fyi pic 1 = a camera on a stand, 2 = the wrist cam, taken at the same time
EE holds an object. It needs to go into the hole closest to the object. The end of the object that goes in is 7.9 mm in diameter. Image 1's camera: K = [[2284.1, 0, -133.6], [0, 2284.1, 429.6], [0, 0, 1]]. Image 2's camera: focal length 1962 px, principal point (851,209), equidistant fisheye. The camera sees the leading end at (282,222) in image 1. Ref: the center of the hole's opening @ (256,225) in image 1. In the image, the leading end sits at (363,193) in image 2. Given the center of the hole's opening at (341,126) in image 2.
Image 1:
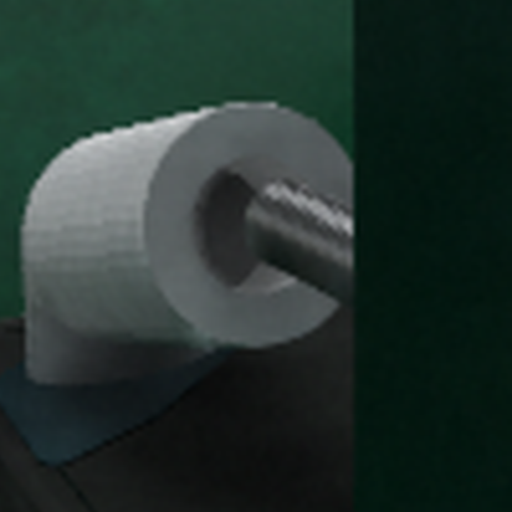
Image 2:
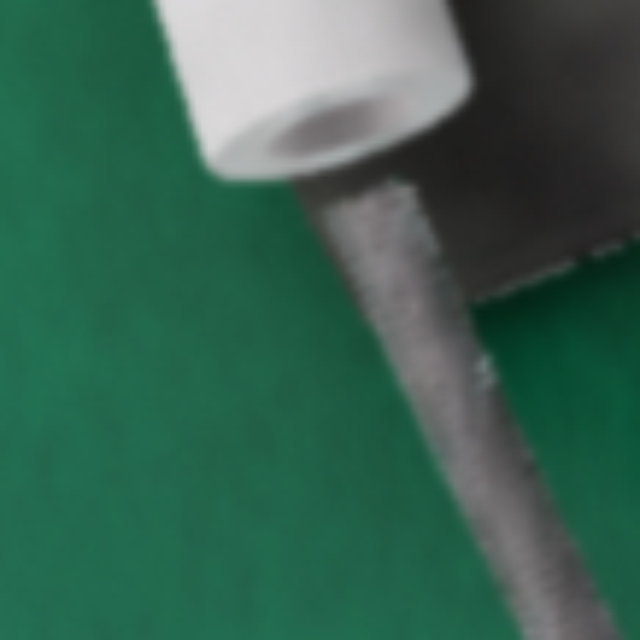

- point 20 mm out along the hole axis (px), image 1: (348,216)
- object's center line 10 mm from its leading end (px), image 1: (331,246)
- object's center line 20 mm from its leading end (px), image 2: (462,408)
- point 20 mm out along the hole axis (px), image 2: (417,347)
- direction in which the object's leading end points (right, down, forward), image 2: [-0.39, -0.91, -0.12]
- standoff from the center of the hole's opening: 6.1 mm
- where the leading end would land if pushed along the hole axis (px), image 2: (341,126)
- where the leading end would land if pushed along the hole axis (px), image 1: (256,225)
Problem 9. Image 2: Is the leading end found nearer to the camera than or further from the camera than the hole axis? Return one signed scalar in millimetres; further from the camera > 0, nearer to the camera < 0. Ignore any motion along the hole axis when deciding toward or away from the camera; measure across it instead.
0.0
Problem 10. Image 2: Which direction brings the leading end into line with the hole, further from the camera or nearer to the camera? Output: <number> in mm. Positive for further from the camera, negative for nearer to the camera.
0.0
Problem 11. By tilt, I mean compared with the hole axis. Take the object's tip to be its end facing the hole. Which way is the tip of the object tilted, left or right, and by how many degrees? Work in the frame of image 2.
Left, 5 degrees
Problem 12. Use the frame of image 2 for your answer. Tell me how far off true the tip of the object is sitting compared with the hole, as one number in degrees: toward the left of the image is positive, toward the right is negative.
5°
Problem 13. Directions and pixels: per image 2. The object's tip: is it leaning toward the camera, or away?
toward
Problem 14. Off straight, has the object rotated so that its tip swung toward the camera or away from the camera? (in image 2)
Toward the camera
